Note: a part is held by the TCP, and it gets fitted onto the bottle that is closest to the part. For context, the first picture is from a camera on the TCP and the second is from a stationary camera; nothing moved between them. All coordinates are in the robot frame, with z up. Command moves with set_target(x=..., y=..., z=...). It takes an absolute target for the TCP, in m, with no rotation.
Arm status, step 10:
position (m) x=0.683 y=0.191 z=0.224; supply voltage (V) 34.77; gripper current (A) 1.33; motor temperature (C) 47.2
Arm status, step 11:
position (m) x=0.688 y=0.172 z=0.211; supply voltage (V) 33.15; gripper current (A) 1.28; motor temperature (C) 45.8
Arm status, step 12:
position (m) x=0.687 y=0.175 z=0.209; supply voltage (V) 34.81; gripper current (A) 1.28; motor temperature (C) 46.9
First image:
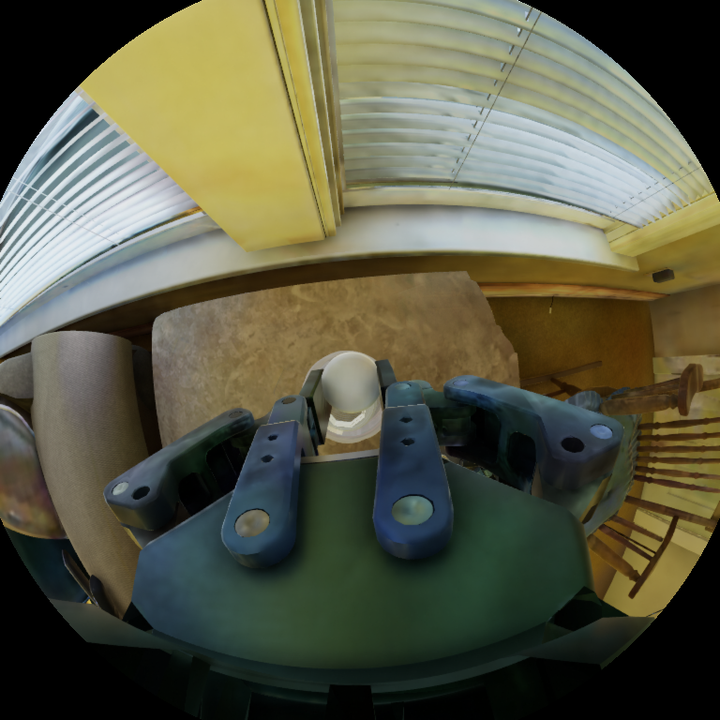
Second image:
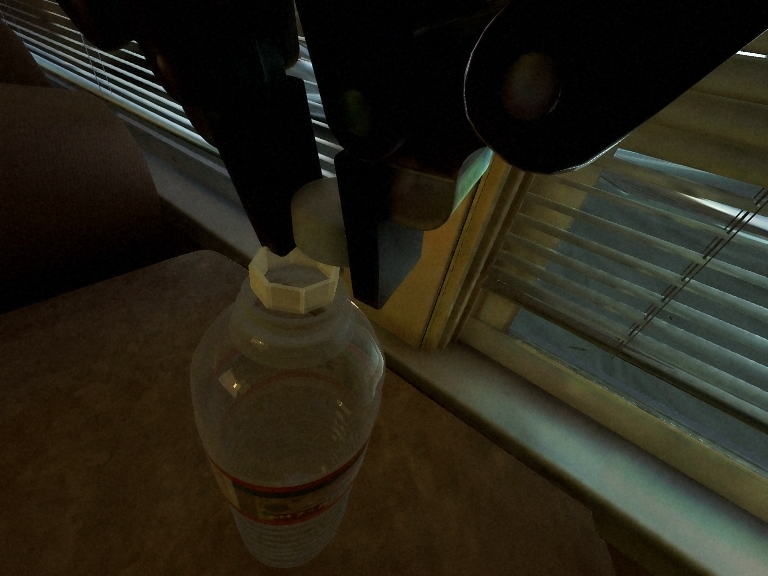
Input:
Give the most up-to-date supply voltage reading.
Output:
34.81 V
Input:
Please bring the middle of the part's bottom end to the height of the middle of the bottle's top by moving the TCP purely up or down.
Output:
set_target(x=0.687, y=0.175, z=0.203)
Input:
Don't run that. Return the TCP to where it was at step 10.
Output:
set_target(x=0.683, y=0.191, z=0.224)
